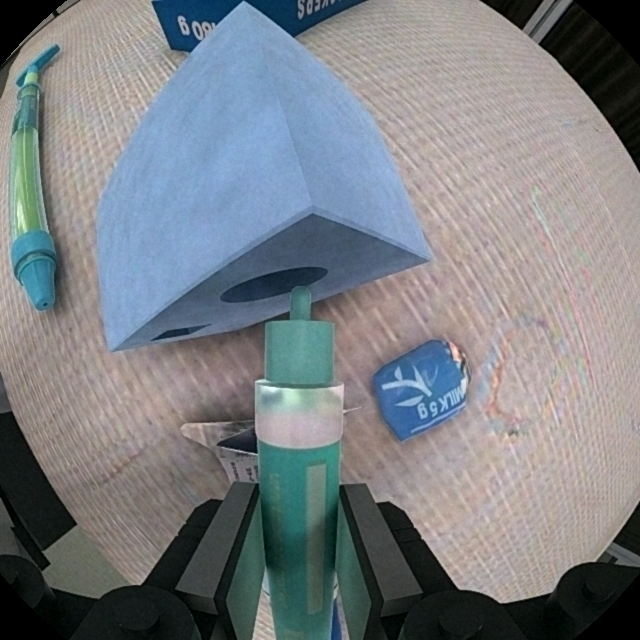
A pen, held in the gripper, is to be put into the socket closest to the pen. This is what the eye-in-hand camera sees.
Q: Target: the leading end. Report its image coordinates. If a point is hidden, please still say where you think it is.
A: (300, 285)

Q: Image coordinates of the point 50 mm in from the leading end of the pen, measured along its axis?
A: (300, 515)

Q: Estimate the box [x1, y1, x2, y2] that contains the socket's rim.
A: [220, 266, 327, 302]

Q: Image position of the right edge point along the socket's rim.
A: (327, 272)

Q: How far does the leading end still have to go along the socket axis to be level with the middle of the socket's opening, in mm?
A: 1 mm

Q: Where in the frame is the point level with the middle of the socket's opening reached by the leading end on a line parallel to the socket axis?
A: (299, 280)

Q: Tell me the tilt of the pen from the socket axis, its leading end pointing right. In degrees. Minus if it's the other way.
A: 16.0

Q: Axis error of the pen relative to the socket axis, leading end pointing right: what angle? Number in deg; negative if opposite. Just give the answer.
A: 16.0

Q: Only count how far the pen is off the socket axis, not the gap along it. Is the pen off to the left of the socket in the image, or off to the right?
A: It's off to the right.

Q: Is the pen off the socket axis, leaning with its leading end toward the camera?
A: No

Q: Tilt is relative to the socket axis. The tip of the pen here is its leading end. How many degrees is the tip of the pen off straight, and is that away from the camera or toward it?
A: 1.8°, away from the camera
